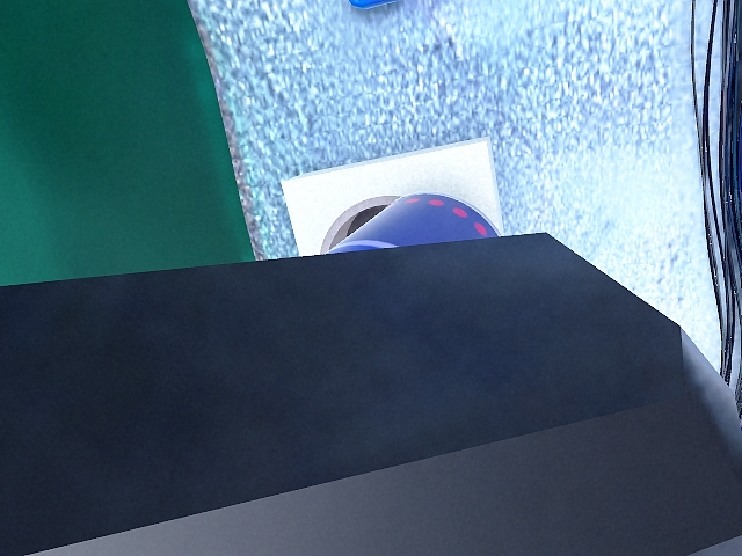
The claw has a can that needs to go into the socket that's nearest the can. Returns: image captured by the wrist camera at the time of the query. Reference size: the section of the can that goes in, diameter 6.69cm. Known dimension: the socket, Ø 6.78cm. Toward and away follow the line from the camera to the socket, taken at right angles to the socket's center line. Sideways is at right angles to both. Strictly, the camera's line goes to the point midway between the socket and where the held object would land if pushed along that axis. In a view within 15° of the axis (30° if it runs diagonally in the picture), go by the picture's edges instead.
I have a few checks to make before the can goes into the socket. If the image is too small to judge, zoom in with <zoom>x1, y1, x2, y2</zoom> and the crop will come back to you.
<zoom>200, 30, 620, 450</zoom>
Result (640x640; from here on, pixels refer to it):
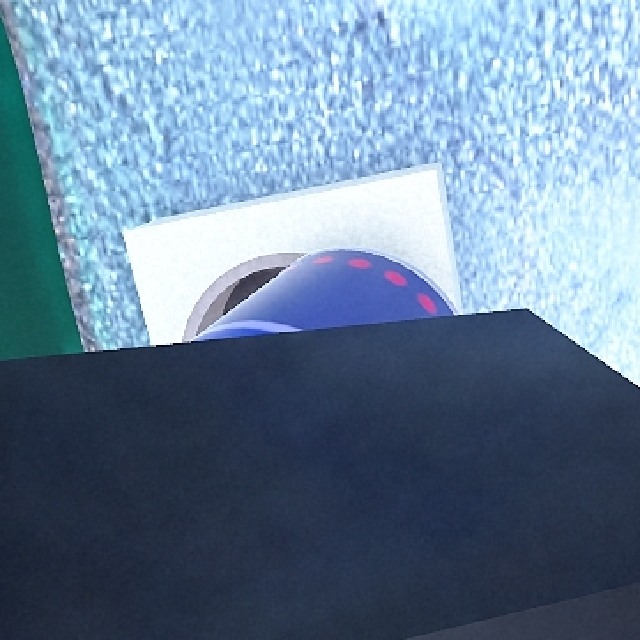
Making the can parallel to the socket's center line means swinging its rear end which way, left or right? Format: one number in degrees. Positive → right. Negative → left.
7
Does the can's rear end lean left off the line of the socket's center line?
yes
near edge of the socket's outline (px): (345, 281)
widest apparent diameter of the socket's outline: 213 px
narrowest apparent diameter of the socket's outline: 197 px
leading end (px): (360, 356)
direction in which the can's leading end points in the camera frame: [0.46, -0.43, 0.78]
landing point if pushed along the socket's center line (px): (366, 343)
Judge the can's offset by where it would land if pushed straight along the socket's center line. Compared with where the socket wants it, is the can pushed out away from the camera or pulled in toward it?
Pulled in
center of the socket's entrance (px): (293, 371)
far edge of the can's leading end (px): (315, 433)
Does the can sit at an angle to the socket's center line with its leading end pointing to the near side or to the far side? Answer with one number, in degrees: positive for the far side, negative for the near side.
-14
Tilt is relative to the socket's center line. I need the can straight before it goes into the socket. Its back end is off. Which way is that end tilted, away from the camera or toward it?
Away from the camera.
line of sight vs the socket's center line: 22°
